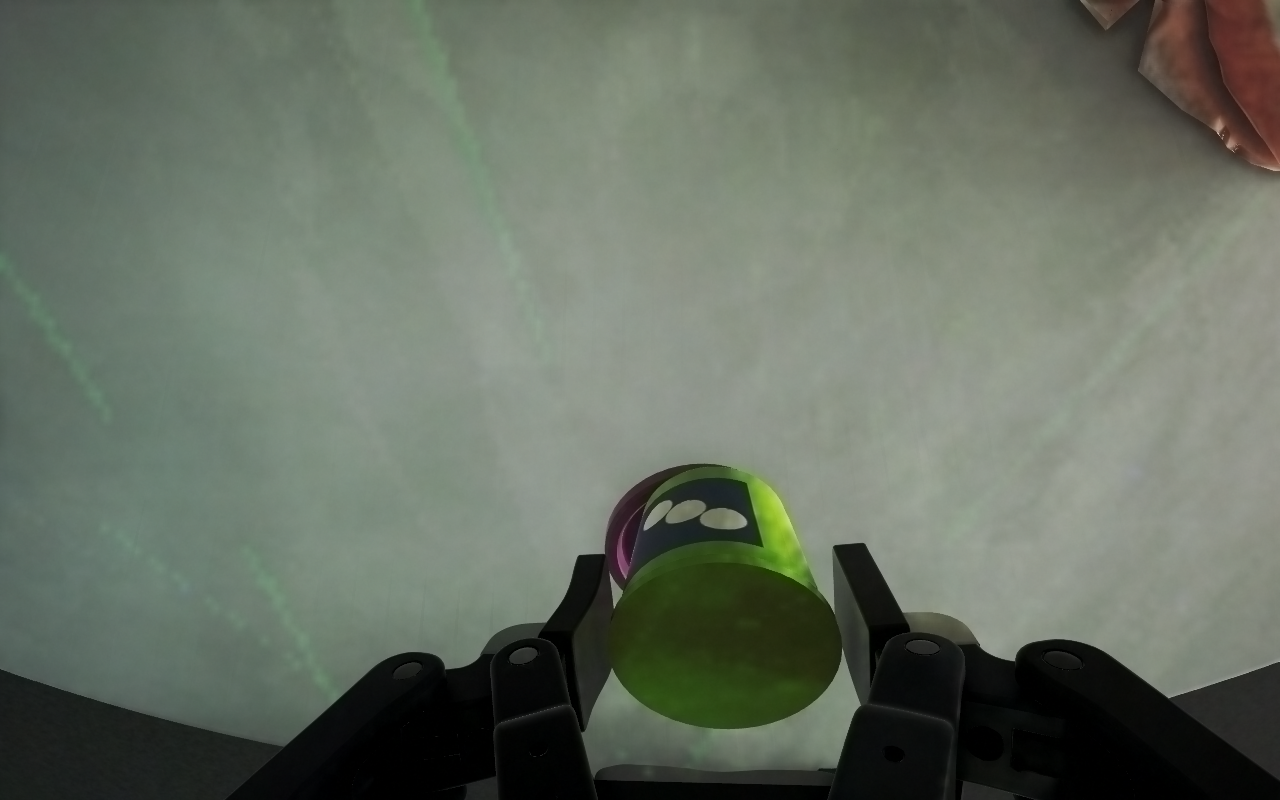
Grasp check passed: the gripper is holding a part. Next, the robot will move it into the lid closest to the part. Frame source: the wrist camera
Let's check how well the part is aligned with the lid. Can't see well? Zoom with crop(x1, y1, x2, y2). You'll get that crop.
crop(530, 280, 920, 670)
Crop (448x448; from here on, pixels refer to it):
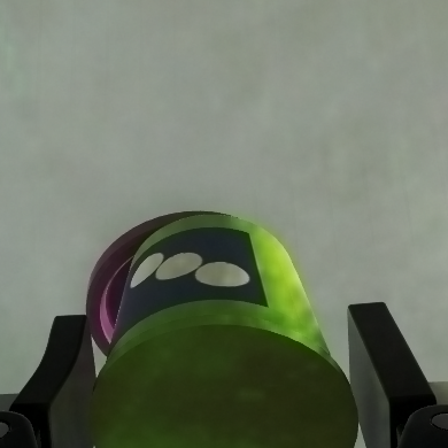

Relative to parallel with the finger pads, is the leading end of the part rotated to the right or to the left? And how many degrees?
0°

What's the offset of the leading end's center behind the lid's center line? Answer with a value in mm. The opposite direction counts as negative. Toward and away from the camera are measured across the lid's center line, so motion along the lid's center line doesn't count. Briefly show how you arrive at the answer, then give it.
Leading end at (210, 278), lid at (191, 310)
Gap along the axis ≈ 2.3 mm
Pushed straight in, it lands at (209, 272)
Its miss has a component of 35.9 px toward the viewer
Scale that way ≈ 3.42 px/mm
Offset = 35.9 / 3.42 = 10.5 mm
Final answer: -10.5

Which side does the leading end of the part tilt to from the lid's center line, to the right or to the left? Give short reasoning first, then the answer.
Leading end at (210, 278)
30 mm back along its center line: (211, 366)
If it were straight, that would be at (224, 370)
The difference has a component of 13.1 px to the left
At about 5.1 px/mm, that's 13.1 / 5.1 = 2.6 mm
Its back end leans asin(2.6 / 30) = 5° that way, so its leading end points to the right
Final answer: right

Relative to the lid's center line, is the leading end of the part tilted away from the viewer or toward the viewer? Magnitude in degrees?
2° away

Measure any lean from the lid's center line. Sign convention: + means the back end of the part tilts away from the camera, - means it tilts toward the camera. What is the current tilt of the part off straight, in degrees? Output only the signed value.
-2

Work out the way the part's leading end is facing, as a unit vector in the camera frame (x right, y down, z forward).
[0.09, -0.42, 0.90]

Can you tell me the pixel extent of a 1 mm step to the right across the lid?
4.2
